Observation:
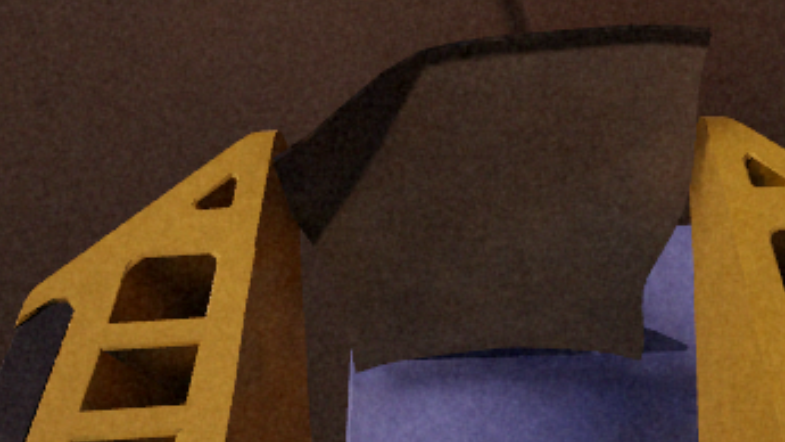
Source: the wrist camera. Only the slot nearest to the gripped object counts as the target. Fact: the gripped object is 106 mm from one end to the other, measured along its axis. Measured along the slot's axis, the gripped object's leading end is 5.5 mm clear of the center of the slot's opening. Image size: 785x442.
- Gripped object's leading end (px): [498, 356]
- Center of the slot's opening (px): [548, 339]
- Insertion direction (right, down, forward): [-0.04, 0.57, 0.82]
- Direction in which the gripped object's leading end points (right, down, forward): [-0.03, 0.57, 0.82]
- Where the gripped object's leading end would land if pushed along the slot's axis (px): [497, 365]
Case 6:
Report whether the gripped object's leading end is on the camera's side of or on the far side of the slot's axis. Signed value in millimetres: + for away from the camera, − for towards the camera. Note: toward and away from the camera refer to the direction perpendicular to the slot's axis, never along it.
-6.9
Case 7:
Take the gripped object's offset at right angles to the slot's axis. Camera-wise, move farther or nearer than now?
Farther
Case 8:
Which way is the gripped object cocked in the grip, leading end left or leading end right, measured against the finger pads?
Left
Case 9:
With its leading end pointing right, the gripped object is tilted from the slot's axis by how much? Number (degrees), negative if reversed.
1
